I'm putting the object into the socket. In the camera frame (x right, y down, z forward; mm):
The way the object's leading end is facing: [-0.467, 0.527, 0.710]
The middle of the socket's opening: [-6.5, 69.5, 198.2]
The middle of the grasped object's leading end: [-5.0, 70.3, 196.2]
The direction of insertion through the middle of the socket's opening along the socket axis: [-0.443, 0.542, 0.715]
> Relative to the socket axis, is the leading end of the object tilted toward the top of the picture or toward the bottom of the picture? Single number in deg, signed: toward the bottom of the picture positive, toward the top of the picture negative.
-1
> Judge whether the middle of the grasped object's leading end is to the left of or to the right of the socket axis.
right
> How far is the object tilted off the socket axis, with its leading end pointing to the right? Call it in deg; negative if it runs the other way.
-2
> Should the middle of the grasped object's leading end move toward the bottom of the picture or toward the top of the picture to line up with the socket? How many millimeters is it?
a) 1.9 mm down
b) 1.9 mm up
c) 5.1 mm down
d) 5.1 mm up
b
